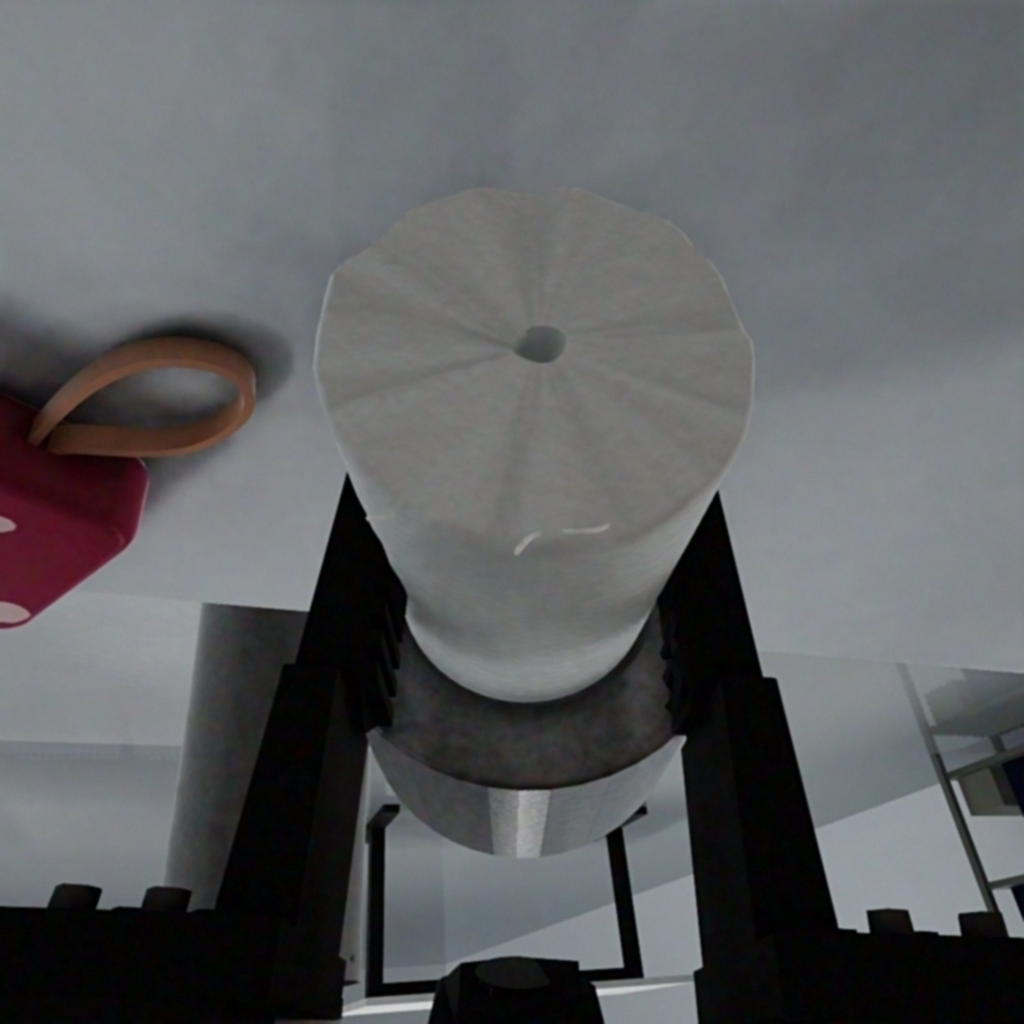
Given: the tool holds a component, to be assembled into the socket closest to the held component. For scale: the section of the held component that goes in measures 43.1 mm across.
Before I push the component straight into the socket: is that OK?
No. Swing the component's back end 9° away from the camera, pivoting on its leading end. Move the component 2 mm away from the camera. Then guide it straight in.
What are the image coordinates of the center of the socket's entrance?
(526, 578)
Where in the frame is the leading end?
(524, 578)
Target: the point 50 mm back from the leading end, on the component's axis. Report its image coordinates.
(533, 432)
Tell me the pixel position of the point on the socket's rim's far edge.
(530, 472)
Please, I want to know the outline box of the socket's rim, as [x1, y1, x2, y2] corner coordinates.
[394, 472, 658, 706]
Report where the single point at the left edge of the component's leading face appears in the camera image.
(401, 573)
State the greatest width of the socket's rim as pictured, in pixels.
265 px
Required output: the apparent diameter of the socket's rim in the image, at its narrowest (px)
233 px
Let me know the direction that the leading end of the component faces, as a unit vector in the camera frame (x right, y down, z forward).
[-0.01, 0.42, 0.91]
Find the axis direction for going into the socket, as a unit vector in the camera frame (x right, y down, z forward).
[0.00, 0.56, 0.83]
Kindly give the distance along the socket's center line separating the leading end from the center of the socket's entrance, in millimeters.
4 mm
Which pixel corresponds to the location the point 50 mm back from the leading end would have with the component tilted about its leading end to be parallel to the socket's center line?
(531, 379)
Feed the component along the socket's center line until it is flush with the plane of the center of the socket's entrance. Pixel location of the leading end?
(524, 589)
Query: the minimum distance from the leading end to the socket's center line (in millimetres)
2 mm
